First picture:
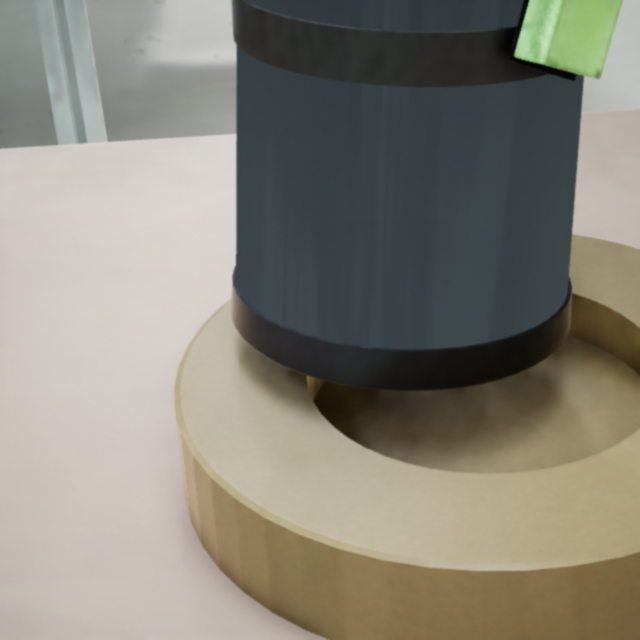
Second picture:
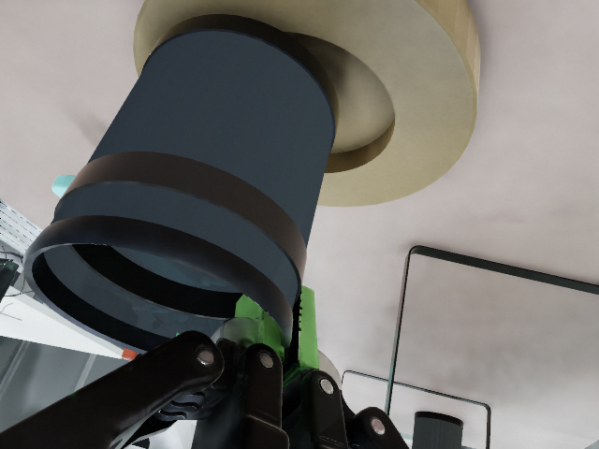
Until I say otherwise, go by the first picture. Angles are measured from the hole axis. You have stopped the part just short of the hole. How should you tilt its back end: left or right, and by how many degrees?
Left, 3°
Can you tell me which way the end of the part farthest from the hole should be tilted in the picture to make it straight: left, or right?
Left
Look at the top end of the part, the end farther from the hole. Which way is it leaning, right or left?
Right
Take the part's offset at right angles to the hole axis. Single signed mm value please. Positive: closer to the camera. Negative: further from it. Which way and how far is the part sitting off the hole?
-11.6
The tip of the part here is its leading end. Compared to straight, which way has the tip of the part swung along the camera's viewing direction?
Toward the camera
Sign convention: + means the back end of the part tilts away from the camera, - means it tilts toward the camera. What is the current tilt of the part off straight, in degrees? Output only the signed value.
+6
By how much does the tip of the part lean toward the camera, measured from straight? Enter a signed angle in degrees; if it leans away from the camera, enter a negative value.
6°
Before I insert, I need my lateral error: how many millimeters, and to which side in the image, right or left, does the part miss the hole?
19.8 mm, left
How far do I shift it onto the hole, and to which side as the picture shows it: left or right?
19.8 mm to the right
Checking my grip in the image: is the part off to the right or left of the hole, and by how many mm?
Left, 19.8 mm
